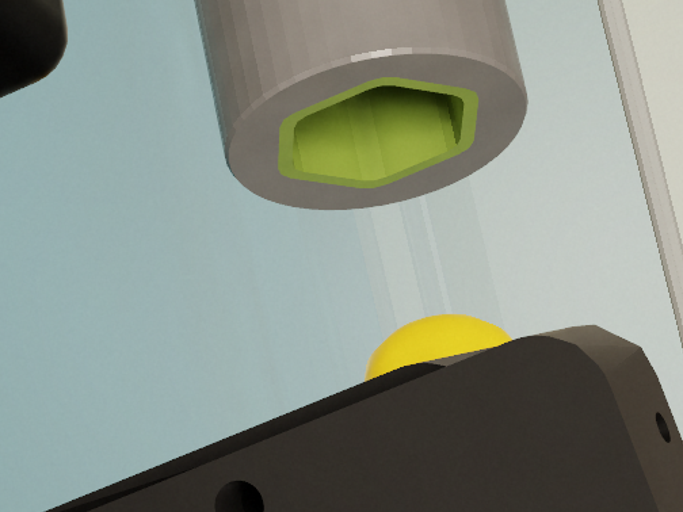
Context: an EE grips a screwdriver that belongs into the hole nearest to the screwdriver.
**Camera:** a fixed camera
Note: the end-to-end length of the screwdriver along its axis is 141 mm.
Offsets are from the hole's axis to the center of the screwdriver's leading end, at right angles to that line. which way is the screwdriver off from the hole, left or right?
right

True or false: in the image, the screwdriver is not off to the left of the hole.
True

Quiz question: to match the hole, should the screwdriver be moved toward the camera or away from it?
Away from it

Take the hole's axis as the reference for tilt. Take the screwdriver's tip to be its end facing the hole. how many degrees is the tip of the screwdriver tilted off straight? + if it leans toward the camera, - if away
-3.2°
